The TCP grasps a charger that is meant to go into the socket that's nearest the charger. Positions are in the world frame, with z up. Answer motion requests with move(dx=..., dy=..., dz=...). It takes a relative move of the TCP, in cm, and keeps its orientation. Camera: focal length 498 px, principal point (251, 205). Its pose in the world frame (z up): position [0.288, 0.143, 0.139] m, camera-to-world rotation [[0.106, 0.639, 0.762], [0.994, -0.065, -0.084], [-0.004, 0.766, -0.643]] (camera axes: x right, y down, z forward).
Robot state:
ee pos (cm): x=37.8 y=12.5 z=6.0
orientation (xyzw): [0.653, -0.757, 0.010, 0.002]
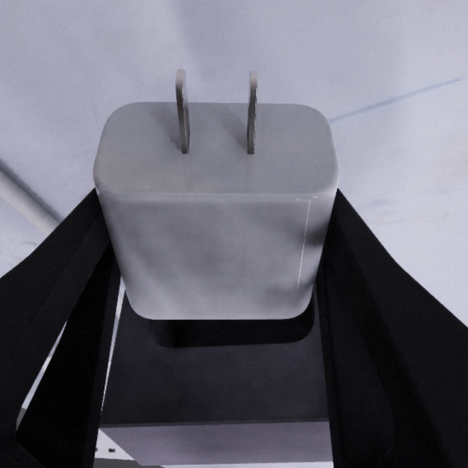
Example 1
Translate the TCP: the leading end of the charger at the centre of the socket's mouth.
move(dx=2.0, dy=0.0, dz=-0.5)
